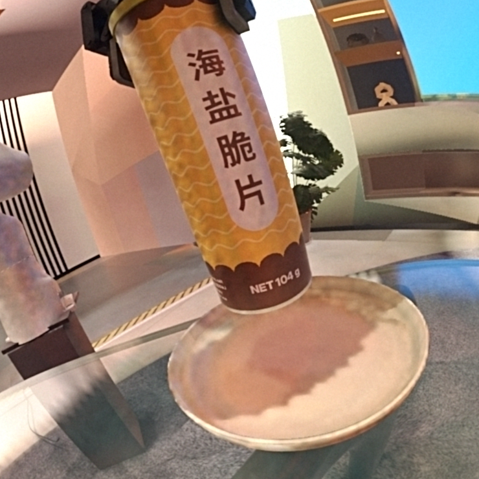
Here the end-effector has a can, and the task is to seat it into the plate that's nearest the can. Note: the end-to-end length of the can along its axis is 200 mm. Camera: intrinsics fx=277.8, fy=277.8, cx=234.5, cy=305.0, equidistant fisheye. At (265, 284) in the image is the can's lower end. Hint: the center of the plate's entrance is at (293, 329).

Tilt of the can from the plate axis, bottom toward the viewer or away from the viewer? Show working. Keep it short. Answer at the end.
If it were straight, the can would be seen about 68° from end-on
It's seen about 60° from end-on
Its back end leans 68 - 60 = 8° toward the viewer, so its bottom points away from the viewer
=> away
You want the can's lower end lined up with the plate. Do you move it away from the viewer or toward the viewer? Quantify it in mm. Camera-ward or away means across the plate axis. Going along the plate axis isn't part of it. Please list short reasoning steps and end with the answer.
Bottom at (265, 284), plate at (293, 329)
Gap along the axis ≈ 36.8 mm
Pushed straight in, it lands at (275, 327)
Its miss has a component of 5.8 px away from the viewer
Scale that way ≈ 0.7 px/mm
Offset = 5.8 / 0.7 = 8.3 mm
=> 8.3 mm toward
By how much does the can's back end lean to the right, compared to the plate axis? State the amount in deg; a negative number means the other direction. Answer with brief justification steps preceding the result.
Bottom at (265, 284)
50 mm back along its center line: (244, 219)
If it were straight, that would be at (248, 216)
The difference has a component of 3.6 px to the left
At about 1.55 px/mm, that's 3.6 / 1.55 = 2.3 mm
Its back end leans asin(2.3 / 50) = 3° that way, so its bottom points to the right
=> -3
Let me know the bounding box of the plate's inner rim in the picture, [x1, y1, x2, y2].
[170, 276, 425, 438]
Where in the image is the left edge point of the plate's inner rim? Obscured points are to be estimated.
(174, 352)
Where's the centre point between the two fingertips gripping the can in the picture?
(178, 53)
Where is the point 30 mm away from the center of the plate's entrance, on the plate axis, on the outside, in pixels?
(286, 293)
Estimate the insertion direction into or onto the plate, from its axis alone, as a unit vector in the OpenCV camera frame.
[0.26, 0.87, 0.42]
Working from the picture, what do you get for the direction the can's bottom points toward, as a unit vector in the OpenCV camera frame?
[0.31, 0.79, 0.53]
